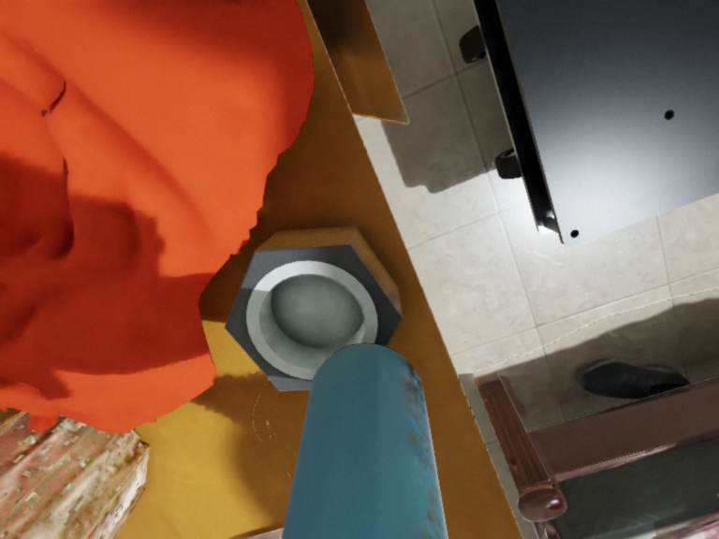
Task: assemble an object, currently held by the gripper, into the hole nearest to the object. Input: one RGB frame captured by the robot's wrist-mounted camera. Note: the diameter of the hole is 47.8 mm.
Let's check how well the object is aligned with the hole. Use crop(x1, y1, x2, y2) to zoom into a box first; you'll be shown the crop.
crop(180, 169, 550, 539)
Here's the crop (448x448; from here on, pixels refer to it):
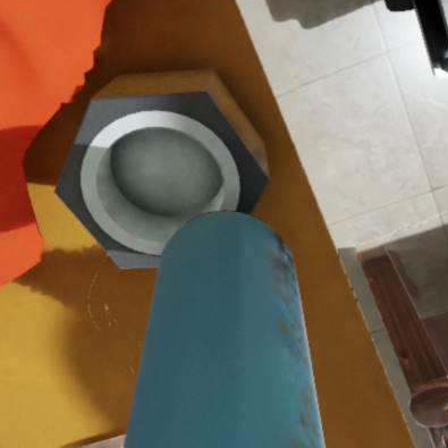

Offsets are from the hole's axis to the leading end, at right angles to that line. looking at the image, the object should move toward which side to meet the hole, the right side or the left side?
the left side

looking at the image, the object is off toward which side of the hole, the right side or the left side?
the right side
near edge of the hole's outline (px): (169, 127)
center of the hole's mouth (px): (159, 187)

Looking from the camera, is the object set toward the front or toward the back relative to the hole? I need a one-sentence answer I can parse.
It is set toward the back.

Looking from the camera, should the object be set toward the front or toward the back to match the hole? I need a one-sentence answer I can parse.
It should be set toward the front.
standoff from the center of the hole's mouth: 23.2 mm
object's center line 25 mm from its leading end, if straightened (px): (224, 312)
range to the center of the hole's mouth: 16.8 cm
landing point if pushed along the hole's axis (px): (228, 220)
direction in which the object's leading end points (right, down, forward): [0.03, -0.42, 0.91]

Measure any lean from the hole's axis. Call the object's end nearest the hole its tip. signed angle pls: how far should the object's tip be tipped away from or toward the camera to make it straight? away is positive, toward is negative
+6°

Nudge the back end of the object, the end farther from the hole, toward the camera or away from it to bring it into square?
Toward the camera
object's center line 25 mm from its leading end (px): (225, 319)
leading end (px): (226, 257)

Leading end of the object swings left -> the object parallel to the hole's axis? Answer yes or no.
no
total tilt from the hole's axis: 6 degrees
